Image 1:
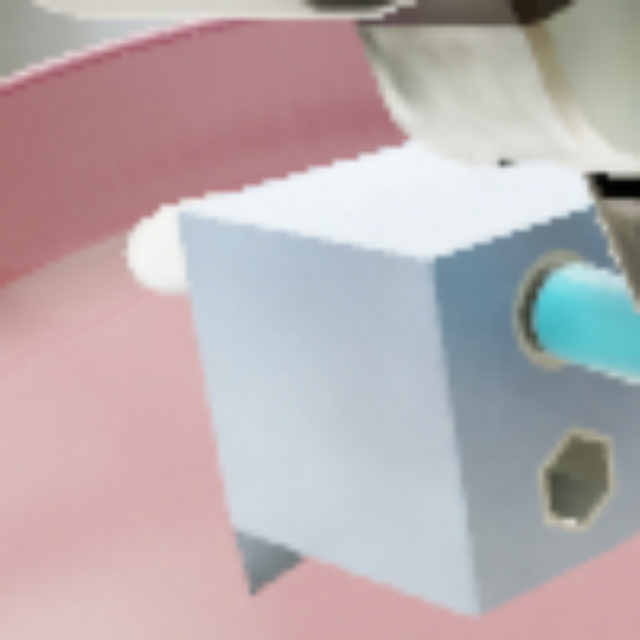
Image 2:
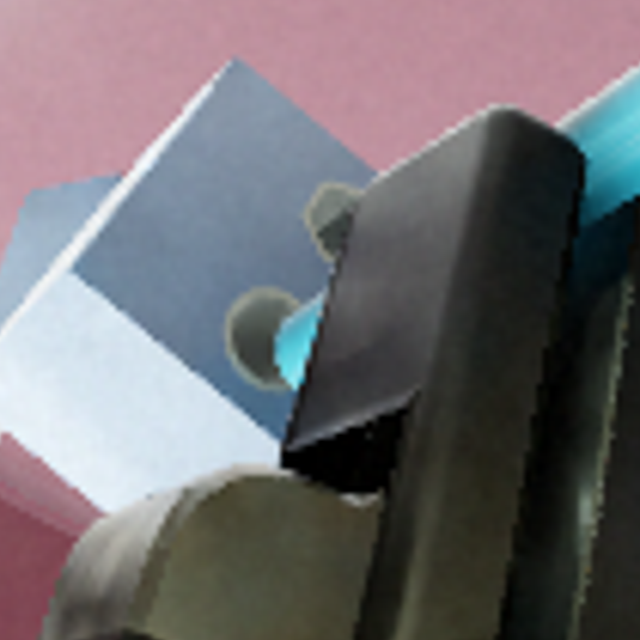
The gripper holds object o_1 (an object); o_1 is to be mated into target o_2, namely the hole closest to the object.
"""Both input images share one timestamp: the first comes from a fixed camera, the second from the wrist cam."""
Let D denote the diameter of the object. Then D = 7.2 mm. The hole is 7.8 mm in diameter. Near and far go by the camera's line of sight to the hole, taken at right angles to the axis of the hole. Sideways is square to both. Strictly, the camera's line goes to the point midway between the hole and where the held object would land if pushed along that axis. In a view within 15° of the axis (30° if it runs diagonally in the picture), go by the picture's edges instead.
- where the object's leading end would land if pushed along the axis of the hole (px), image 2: (287, 370)
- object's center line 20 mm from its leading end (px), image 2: (435, 270)
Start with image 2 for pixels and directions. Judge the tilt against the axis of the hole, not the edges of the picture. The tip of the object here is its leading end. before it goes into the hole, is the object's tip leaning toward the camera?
yes
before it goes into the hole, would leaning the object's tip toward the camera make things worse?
yes
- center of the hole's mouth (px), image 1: (558, 309)
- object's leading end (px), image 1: (563, 309)
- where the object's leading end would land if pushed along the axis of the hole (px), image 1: (530, 302)
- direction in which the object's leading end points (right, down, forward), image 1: [-0.72, -0.22, 0.66]
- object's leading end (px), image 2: (306, 357)
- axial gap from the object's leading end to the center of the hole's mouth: 3.7 mm
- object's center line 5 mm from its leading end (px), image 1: (608, 323)
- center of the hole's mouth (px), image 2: (272, 339)
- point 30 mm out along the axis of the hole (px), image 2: (444, 208)
